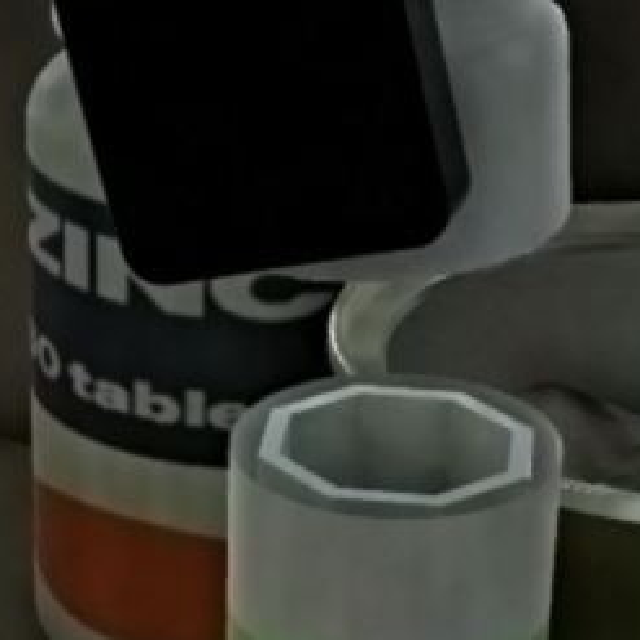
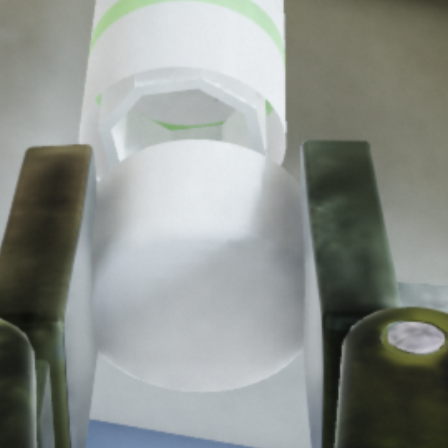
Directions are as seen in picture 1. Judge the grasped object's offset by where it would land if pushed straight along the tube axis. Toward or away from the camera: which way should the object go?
Toward the camera
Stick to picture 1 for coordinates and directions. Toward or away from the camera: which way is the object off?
Away from the camera
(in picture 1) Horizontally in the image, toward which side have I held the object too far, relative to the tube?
The left.
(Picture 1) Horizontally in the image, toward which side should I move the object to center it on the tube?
The right.
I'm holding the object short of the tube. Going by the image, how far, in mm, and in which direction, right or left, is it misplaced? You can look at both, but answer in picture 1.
1 mm, left
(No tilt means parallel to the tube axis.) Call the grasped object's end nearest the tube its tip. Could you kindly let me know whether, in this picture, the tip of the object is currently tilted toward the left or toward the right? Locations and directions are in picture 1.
The tip is tilted toward the right.
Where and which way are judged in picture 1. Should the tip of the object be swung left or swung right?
It should be swung left.
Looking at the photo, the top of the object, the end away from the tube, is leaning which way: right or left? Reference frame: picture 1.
left
